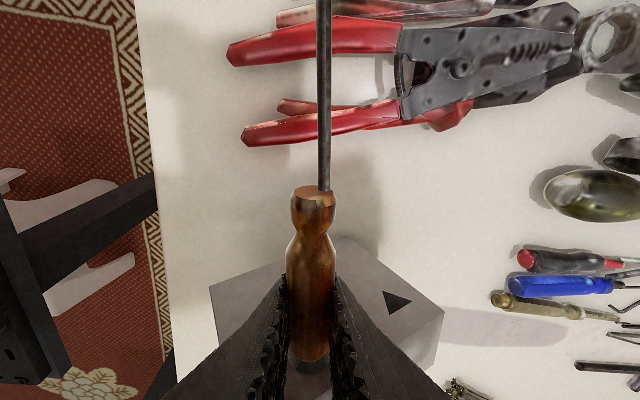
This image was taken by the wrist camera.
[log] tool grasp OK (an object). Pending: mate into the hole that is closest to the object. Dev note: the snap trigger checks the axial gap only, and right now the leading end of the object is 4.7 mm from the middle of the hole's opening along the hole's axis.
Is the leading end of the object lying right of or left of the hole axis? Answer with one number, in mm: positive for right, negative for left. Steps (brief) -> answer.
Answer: Leading end at (309, 344), hole at (309, 350)
Gap along the axis ≈ 4.7 mm
Pushed straight in, it lands at (310, 351)
Its miss has a component of 0.2 px right
Scale that way ≈ 2.42 px/mm
Offset = 0.2 / 2.42 = 0.1 mm
Final answer: 0.1
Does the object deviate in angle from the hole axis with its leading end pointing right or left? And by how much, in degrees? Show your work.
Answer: Leading end at (309, 344)
50 mm back along its center line: (311, 240)
If it were straight, that would be at (297, 241)
The difference has a component of 14.3 px right
At about 3.09 px/mm, that's 14.3 / 3.09 = 4.6 mm
Its tail end leans asin(4.6 / 50) = 5° that way, so its leading end points left
Final answer: 5° left
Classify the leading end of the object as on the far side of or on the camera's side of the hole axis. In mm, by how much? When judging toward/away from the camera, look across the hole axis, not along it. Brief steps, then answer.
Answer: Leading end at (309, 344), hole at (309, 350)
Gap along the axis ≈ 4.7 mm
Pushed straight in, it lands at (310, 351)
Its miss has a component of 0.8 px towards the camera
Scale that way ≈ 2.34 px/mm
Offset = 0.8 / 2.34 = 0.3 mm
Final answer: 0.3 mm to the camera's side
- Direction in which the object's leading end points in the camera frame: [-0.03, 0.92, 0.40]
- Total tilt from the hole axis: 5°
